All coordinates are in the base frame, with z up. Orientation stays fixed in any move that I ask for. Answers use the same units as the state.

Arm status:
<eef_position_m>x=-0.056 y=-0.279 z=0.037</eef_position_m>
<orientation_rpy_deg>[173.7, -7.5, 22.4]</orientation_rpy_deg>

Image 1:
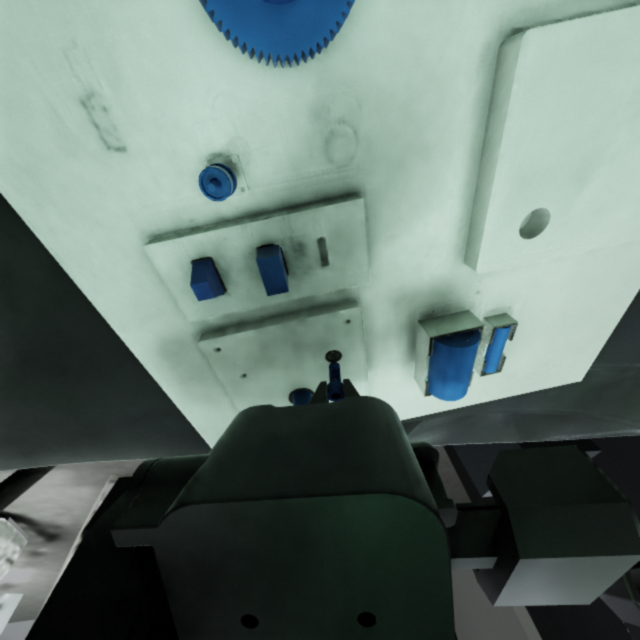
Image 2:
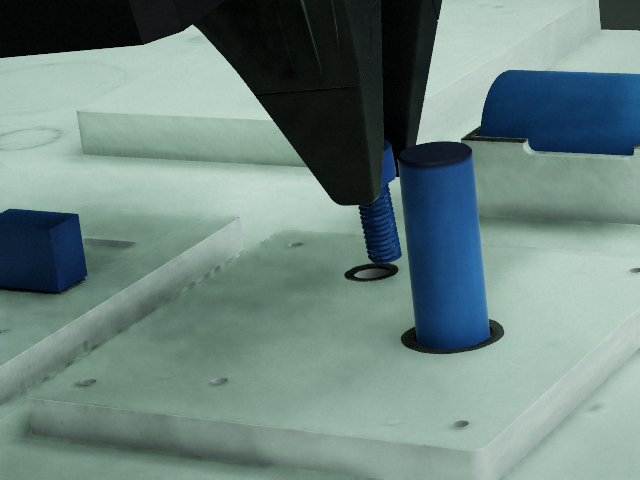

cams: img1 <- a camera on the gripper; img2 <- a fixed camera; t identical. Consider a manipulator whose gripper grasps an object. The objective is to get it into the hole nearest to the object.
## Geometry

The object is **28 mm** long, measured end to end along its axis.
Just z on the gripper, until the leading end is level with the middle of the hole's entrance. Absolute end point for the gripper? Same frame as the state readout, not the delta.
x=-0.056 y=-0.279 z=0.032
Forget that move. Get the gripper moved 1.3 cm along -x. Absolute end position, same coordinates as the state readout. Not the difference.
x=-0.069 y=-0.279 z=0.037
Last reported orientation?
[173.7, -7.5, 22.4]
